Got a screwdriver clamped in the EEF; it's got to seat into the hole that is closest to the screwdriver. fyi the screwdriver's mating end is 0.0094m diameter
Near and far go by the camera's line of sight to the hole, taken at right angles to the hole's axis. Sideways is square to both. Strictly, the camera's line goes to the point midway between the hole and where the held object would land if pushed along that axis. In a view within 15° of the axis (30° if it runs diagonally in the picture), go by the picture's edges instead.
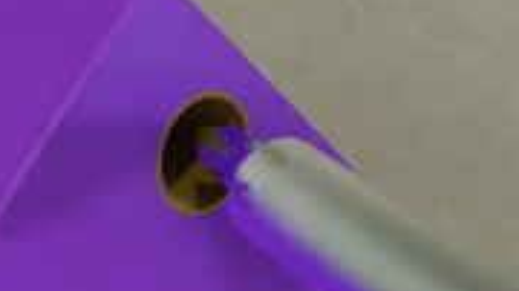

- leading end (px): [199, 134]
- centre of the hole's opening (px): [204, 153]
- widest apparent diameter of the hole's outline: 116 px
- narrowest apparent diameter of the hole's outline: 80 px
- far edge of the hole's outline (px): [241, 168]
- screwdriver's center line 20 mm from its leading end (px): [343, 235]
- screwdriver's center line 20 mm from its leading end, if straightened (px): [386, 207]
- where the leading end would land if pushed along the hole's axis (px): [188, 130]
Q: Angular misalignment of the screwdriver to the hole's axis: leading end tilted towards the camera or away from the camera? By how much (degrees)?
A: away, 9°
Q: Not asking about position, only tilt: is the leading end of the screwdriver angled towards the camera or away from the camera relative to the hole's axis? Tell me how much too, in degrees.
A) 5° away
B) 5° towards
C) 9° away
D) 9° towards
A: C
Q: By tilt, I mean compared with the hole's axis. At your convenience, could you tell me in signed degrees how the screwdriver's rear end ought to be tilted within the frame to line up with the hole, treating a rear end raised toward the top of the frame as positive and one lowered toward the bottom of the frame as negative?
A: +9°
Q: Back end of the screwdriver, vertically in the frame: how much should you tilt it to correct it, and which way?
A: 9°, up
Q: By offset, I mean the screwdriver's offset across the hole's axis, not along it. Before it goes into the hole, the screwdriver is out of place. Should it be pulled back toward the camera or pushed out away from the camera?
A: Pushed out
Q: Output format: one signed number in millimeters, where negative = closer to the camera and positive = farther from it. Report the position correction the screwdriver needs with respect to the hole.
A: 3
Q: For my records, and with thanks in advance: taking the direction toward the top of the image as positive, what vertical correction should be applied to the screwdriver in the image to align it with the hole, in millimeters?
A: -1 mm
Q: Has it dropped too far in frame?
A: No
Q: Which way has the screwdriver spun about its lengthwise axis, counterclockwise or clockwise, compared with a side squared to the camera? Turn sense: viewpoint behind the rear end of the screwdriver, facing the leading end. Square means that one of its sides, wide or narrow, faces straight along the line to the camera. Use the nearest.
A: clockwise
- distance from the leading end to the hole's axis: 3 mm
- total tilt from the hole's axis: 13°
